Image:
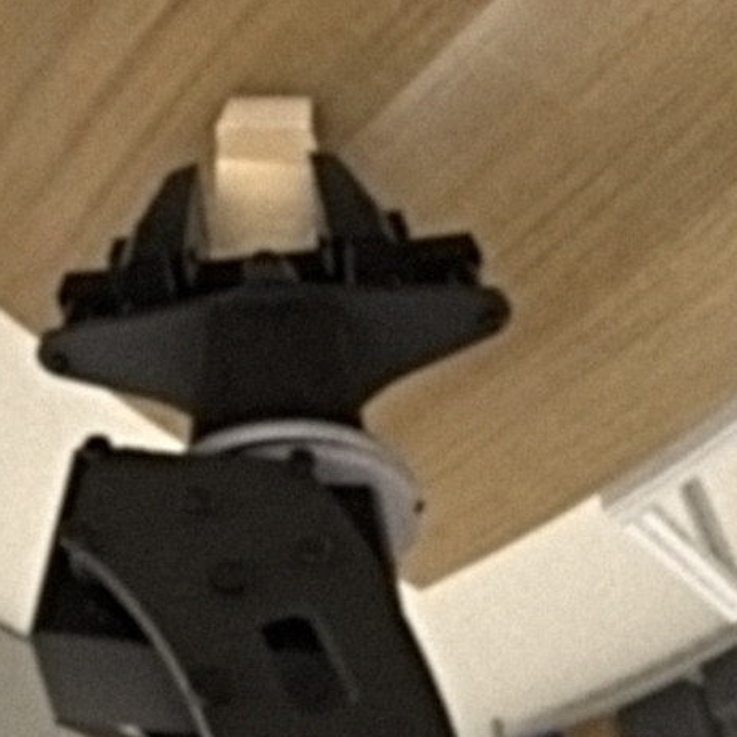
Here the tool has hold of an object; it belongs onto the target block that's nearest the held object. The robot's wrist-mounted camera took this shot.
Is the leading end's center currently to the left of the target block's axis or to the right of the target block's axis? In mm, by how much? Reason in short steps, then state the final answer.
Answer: Leading end at [261, 171], target block at [263, 167]
Gap along the axis ≈ 4.0 mm
Pushed straight on, it lands at [262, 166]
Its miss has a component of 1.0 px to the left
Scale that way ≈ 3.18 px/mm
Offset = 1.0 / 3.18 = 0.3 mm
=> left, 0.3 mm

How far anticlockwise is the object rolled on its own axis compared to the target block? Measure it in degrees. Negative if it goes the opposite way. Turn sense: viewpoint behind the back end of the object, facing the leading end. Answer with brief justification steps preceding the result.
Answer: Across its leading end, its midline runs from [216, 167] to [306, 175]
Matched to the target block, that would run from [216, 173] to [306, 169]
So it's rolled about 8° clockwise
=> -8

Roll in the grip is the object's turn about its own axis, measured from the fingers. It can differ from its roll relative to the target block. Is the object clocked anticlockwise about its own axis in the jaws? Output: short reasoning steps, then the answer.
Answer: Across its leading end, its midline runs from [216, 167] to [306, 175]
Square in the fingers, that would run from [216, 176] to [306, 166]
So it's rolled about 12° clockwise
=> no

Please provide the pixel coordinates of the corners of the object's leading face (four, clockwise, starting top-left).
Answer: [220, 124], [312, 133], [300, 215], [212, 207]

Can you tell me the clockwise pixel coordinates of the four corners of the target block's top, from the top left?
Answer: [216, 124], [308, 125], [308, 207], [221, 206]

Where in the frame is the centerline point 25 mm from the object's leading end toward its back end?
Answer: [264, 206]

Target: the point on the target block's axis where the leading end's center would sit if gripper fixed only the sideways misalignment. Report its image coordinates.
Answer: [262, 172]
